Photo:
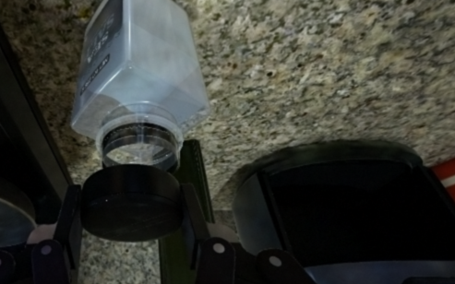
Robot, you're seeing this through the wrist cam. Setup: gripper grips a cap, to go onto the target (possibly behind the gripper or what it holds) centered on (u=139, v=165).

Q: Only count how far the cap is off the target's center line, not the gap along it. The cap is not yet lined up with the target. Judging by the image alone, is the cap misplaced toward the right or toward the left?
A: Toward the left
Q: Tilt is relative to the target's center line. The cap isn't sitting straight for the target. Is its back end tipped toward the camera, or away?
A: Toward
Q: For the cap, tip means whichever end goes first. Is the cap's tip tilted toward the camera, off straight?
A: No.
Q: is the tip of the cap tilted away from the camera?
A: yes
